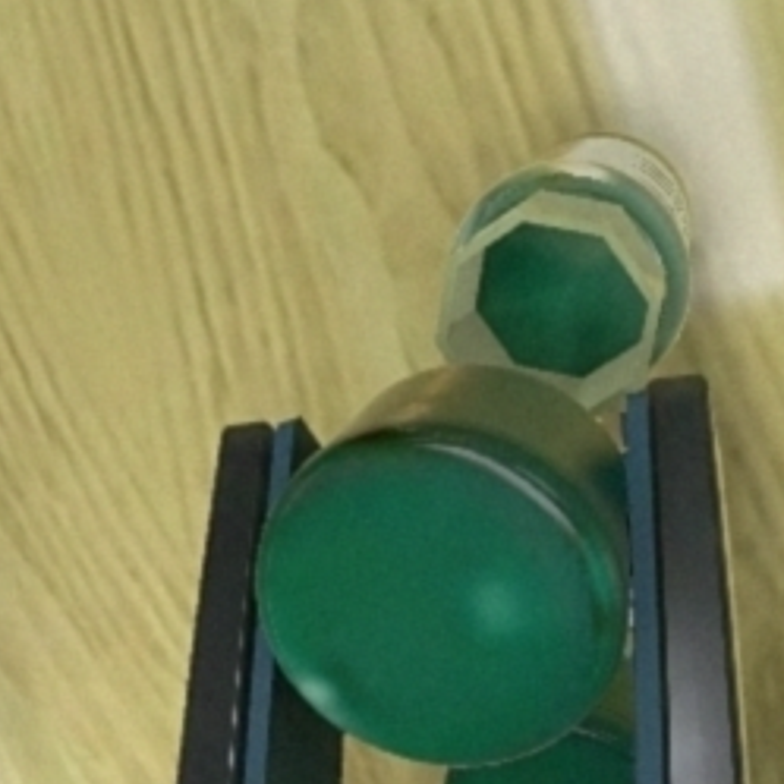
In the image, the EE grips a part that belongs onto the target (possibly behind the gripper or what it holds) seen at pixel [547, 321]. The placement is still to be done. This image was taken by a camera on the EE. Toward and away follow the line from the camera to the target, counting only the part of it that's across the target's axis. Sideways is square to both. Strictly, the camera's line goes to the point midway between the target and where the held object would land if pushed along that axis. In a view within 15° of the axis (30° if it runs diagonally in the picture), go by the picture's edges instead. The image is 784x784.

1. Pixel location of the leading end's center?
(479, 516)
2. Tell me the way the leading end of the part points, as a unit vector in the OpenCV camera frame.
[0.18, -0.33, 0.93]
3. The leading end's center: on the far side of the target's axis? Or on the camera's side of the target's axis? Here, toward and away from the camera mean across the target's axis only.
far side
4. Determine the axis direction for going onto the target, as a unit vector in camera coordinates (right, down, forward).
[0.18, -0.33, 0.93]
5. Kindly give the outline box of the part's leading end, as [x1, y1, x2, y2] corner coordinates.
[327, 363, 638, 654]
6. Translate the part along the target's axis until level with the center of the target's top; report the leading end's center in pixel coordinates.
(515, 440)
